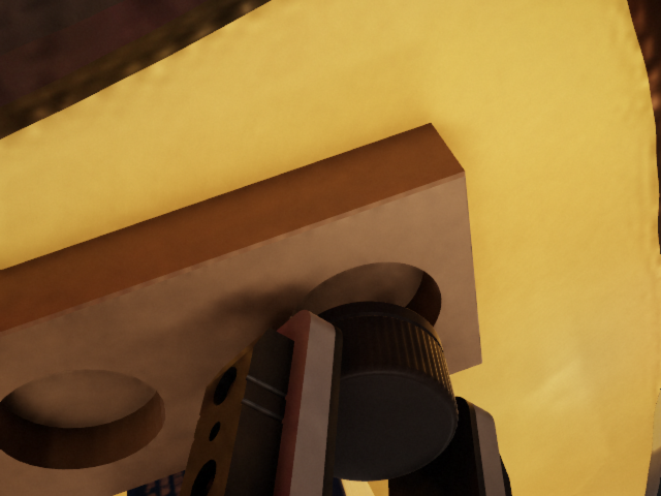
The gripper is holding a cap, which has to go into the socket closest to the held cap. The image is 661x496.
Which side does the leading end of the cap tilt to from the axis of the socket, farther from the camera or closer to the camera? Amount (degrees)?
Farther, 10.4°
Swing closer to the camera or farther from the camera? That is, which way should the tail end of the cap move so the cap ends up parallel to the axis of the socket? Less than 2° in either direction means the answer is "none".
Farther
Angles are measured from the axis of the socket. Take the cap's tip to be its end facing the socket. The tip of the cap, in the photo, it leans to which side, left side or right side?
right
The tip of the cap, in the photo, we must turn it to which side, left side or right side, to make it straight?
left
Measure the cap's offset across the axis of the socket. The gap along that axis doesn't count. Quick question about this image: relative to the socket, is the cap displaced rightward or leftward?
It's displaced leftward.
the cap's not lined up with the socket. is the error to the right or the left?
to the left
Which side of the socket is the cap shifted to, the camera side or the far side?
The far side, 1.2 mm.
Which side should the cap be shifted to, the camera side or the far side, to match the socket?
The camera side, 1.2 mm.
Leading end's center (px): [364, 360]
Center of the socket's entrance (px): [365, 322]
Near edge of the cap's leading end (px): [343, 302]
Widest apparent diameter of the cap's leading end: 157 px
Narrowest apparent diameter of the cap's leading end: 112 px
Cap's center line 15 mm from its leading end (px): [371, 421]
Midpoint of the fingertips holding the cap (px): [367, 414]
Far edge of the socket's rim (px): [381, 366]
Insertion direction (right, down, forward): [-0.26, -0.65, 0.71]
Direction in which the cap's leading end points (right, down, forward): [-0.05, -0.57, 0.82]
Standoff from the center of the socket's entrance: 7.5 mm
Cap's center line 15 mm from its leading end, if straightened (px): [388, 425]
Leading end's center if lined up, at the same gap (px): [376, 351]
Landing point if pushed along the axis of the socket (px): [353, 331]
